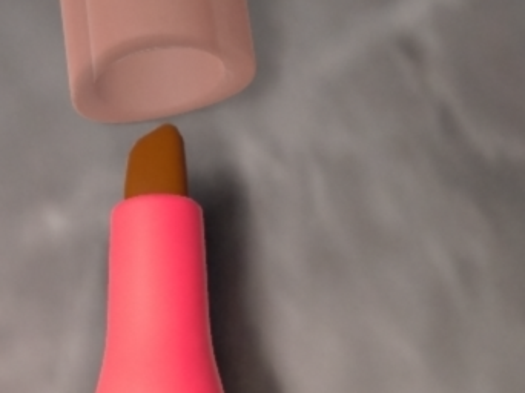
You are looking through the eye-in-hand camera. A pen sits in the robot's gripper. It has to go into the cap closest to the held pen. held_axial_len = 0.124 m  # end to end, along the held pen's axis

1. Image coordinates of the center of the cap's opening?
[159, 81]
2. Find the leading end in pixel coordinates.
[160, 122]
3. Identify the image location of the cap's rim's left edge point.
[95, 92]
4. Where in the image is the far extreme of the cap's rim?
[162, 109]
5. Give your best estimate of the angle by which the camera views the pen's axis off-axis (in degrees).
66 deg
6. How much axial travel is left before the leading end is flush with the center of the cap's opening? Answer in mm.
4.3 mm
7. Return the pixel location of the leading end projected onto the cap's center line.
[165, 132]
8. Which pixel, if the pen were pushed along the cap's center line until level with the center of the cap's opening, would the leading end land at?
[154, 72]
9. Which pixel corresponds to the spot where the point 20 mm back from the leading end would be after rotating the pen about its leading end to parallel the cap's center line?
[191, 363]
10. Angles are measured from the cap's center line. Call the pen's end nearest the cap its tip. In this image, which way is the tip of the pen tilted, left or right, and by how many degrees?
Right, 6 degrees
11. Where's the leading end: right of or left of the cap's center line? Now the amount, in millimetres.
left, 0.3 mm
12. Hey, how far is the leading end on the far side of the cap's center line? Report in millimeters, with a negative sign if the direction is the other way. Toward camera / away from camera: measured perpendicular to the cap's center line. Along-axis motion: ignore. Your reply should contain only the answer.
-1.9
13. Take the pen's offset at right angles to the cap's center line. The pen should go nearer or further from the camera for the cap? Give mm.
Further, 1.9 mm.
